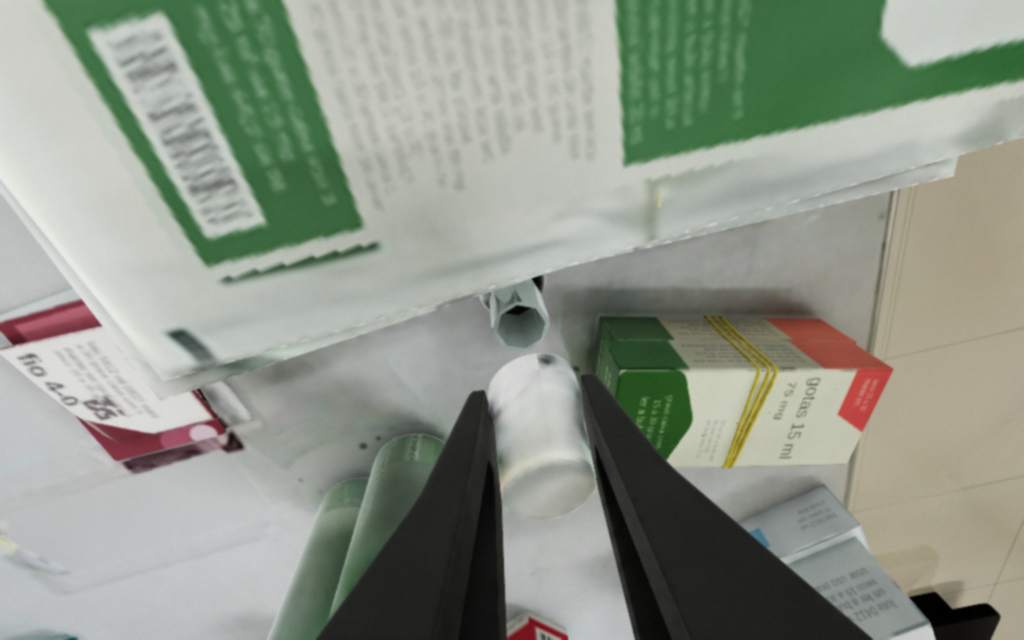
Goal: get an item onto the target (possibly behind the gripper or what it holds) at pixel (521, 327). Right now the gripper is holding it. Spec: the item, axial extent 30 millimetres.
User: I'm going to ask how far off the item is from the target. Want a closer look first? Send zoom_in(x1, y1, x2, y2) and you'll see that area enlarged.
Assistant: zoom_in(410, 280, 690, 560)
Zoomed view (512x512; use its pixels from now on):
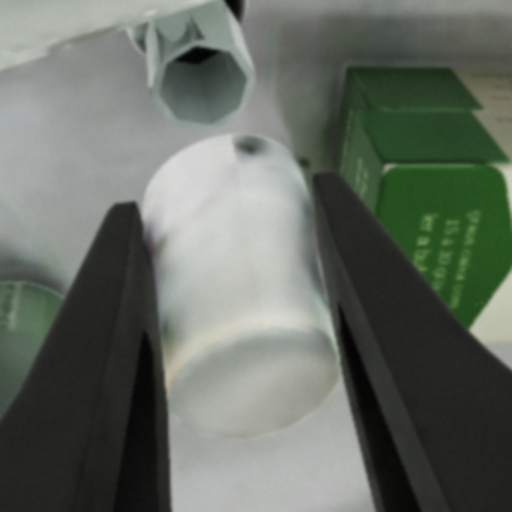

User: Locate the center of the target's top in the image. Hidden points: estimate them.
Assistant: (203, 87)

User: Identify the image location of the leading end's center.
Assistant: (222, 196)

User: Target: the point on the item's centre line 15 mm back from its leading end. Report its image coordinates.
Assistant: (236, 281)

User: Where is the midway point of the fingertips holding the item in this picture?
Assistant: (229, 217)

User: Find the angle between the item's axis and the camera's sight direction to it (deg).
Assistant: 41.4

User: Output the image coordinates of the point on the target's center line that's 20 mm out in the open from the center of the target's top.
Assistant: (215, 152)

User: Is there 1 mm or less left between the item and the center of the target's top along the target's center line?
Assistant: no

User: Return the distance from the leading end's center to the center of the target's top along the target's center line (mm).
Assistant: 28

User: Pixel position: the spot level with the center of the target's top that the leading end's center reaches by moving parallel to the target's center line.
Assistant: (204, 98)

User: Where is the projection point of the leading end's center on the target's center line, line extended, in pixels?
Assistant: (221, 183)

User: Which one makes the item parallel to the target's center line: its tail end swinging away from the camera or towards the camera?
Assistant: towards

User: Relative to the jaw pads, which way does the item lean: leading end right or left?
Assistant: left

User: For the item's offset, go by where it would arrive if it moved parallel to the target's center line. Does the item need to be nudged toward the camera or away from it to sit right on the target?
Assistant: Toward it

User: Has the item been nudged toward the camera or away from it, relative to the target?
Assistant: Away from it

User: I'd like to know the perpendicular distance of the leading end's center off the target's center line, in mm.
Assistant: 2
